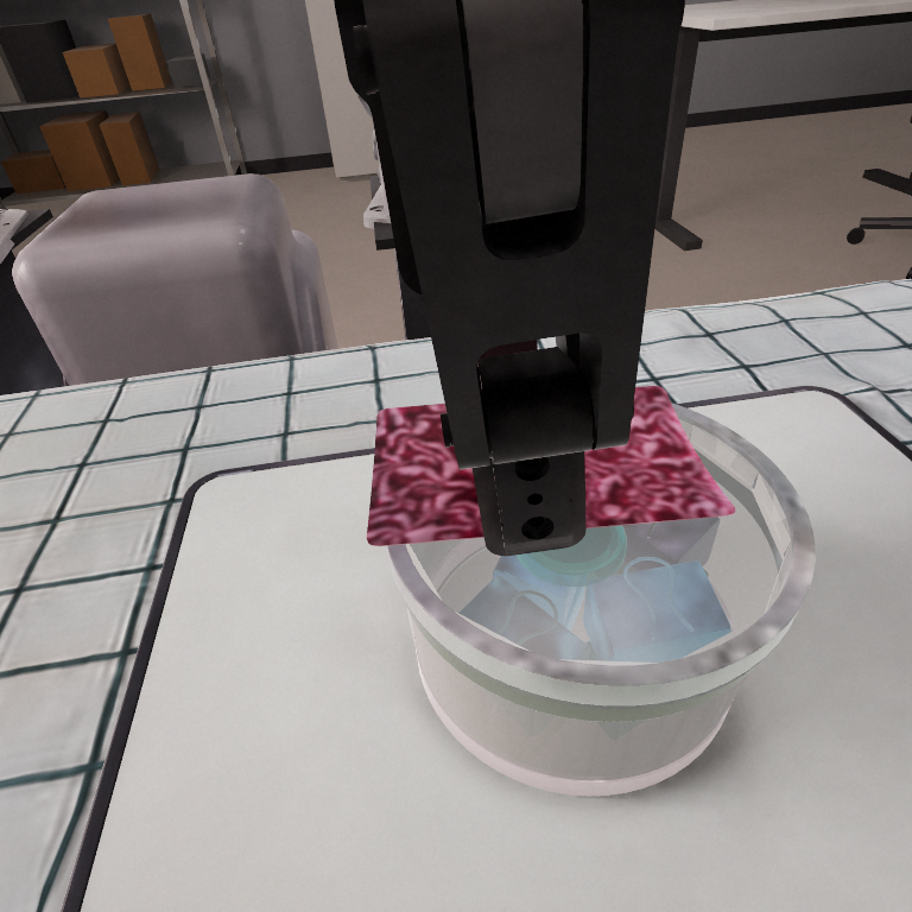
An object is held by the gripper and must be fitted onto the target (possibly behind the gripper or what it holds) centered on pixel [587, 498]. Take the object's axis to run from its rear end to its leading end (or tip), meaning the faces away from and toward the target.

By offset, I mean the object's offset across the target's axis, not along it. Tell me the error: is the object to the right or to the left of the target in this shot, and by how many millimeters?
To the left, 13.9 millimeters

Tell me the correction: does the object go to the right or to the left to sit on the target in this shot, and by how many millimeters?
To the right, 13.9 millimeters

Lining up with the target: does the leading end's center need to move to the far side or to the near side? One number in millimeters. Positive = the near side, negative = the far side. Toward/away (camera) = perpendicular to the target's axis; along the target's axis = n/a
11.3

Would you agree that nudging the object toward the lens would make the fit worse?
No

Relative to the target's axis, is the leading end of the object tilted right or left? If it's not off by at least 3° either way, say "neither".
neither
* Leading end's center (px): [534, 464]
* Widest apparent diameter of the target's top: 435 px
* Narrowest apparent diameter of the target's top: 293 px
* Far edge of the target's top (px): [587, 388]
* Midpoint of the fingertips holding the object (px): [515, 445]
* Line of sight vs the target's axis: 47°
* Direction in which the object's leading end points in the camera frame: [0.05, 0.78, 0.63]

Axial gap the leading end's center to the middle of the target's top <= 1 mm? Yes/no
Yes
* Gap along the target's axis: 0.9 mm
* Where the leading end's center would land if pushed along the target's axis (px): [534, 466]
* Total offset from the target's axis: 17.9 mm
